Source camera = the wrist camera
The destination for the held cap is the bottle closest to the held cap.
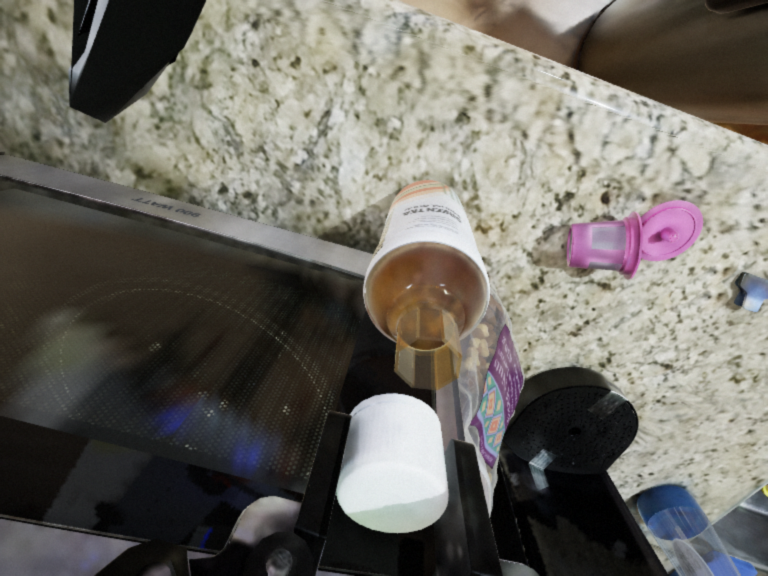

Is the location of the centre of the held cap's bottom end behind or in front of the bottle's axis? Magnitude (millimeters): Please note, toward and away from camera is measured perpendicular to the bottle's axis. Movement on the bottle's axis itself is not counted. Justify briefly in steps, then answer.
Leading end at (393, 428), bottle at (427, 364)
Gap along the axis ≈ 22.6 mm
Pushed straight on, it lands at (397, 381)
Its miss has a component of 18.7 px away from the viewer
Scale that way ≈ 2.1 px/mm
Offset = 18.7 / 2.1 = 8.9 mm
So: behind, 8.9 mm

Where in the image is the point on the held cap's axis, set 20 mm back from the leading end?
(388, 486)

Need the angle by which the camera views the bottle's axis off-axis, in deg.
38 degrees

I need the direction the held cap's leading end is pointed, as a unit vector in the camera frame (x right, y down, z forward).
[0.09, -0.46, 0.89]

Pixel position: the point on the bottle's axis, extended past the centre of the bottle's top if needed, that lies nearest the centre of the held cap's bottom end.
(428, 410)
